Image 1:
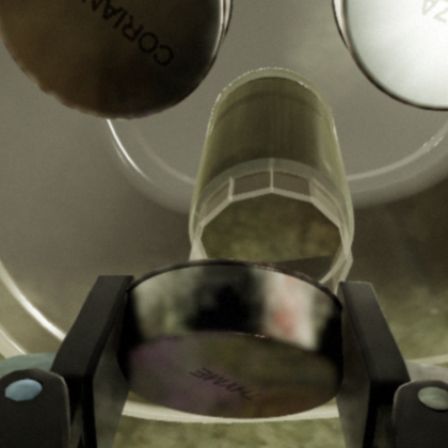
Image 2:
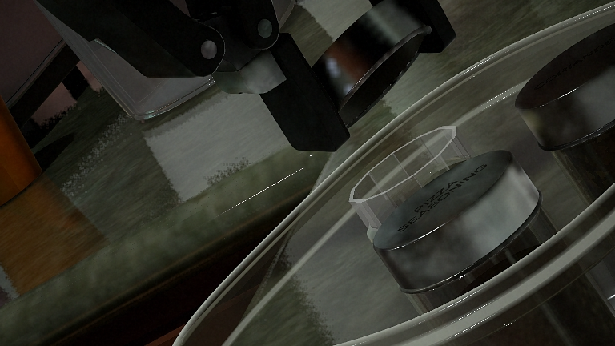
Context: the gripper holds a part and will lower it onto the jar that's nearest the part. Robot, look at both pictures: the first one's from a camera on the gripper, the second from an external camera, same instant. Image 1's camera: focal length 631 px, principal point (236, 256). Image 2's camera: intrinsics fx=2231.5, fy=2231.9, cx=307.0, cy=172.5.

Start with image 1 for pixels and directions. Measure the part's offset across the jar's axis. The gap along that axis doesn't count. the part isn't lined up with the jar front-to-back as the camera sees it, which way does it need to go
back, away from the camera
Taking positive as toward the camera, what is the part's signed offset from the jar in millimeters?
+0.9 mm
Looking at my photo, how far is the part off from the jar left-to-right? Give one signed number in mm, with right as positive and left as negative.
-7.6 mm
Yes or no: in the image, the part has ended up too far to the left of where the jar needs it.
Yes
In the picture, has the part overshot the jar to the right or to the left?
It has overshot to the left.
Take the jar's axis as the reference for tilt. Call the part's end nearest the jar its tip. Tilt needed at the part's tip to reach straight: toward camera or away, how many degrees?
Away, 24°
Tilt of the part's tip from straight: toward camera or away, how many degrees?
Toward, 24°
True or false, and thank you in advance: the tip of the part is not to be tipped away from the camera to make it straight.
False
